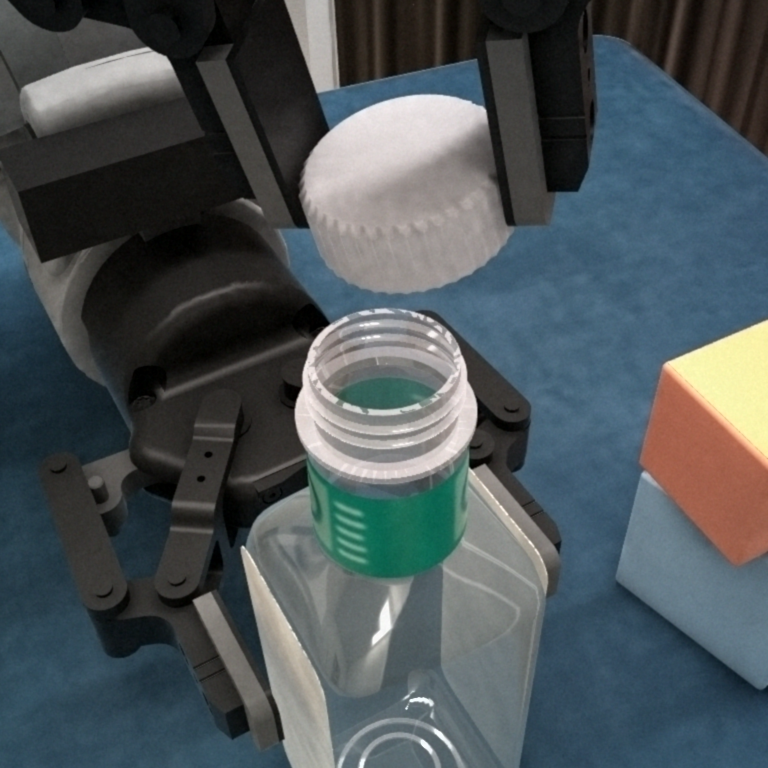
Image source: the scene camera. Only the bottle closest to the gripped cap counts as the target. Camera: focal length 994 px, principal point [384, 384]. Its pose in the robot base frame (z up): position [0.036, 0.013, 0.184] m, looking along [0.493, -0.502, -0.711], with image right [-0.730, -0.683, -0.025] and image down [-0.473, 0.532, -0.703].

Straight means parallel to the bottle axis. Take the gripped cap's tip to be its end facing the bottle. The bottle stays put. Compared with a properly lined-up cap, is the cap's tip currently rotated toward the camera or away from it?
The tip is rotated 6° away from the camera.

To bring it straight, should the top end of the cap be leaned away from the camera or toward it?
Lean it 6 degrees away from the camera.

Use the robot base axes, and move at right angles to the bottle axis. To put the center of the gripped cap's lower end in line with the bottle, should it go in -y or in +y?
+y

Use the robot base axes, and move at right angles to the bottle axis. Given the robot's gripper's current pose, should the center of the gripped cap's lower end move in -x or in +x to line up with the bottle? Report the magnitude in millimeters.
+x, 2 mm

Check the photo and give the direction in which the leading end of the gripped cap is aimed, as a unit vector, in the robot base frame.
[-0.09, -0.21, -0.97]

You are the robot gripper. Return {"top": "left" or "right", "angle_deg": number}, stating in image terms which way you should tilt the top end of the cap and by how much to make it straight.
{"top": "right", "angle_deg": 12}

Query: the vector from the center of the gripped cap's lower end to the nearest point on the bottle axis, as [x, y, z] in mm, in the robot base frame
[1.8, 7.8, 0.0]

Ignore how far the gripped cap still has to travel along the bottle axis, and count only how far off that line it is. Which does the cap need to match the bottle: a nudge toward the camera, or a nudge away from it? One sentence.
It needs a nudge toward the camera.

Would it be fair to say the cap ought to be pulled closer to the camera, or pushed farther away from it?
pulled
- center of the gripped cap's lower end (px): [417, 218]
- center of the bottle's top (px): [384, 359]
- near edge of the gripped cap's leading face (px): [422, 293]
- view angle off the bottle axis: 46°
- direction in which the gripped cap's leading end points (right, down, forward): [0.23, 0.61, 0.76]
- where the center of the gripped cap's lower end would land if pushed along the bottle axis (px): [417, 342]
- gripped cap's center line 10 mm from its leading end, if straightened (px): [417, 170]
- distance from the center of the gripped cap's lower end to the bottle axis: 8 mm
